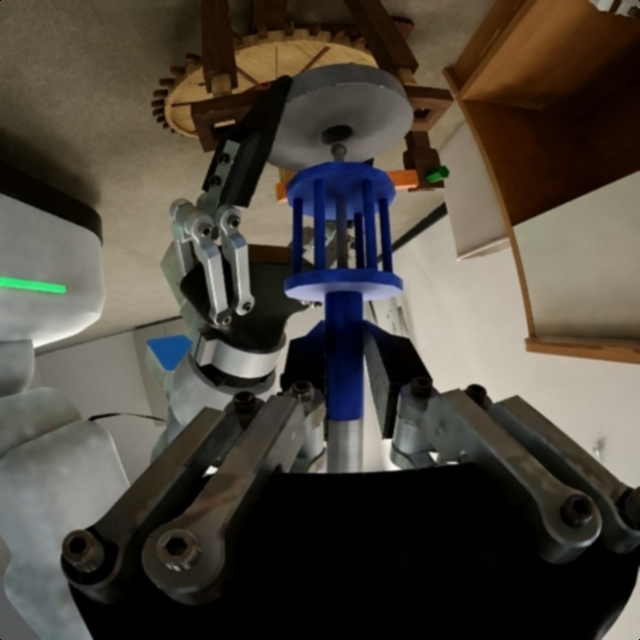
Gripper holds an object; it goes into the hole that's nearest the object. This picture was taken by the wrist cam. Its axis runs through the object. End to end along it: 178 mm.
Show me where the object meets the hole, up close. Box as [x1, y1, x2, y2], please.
[290, 90, 390, 190]
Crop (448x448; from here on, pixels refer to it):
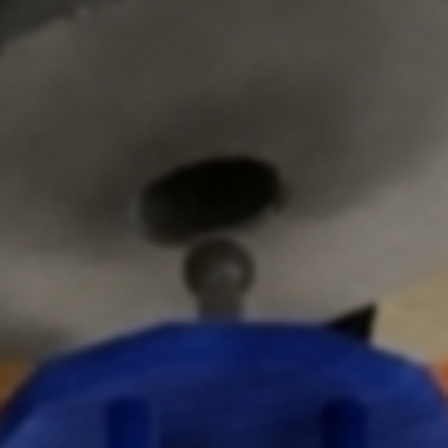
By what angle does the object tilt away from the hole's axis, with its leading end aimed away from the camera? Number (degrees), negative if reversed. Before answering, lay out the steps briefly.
If it were straight, the object would be seen about 60° from end-on
It's seen about 53° from end-on
Its rear end leans 60 - 53 = 7° towards the camera, so its leading end points away from the camera
=> 7
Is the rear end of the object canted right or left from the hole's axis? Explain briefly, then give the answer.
Leading end at (217, 243)
20 mm back along its center line: (223, 391)
If it were straight, that would be at (260, 396)
The difference has a component of 33.9 px left
At about 9.44 px/mm, that's 33.9 / 9.44 = 3.6 mm
Its rear end leans asin(3.6 / 20) = 10° that way, so its leading end points right
=> left
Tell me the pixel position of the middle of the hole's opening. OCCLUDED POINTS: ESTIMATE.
(211, 203)
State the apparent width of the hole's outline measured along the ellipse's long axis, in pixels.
154 px
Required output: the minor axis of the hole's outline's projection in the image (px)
78 px
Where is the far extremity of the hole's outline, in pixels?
(221, 239)
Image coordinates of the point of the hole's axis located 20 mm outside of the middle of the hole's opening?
(253, 351)
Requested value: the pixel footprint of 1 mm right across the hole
8.9
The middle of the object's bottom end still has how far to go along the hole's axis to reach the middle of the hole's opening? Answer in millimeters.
5.4 mm
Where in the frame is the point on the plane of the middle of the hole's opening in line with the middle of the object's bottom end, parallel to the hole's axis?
(206, 205)
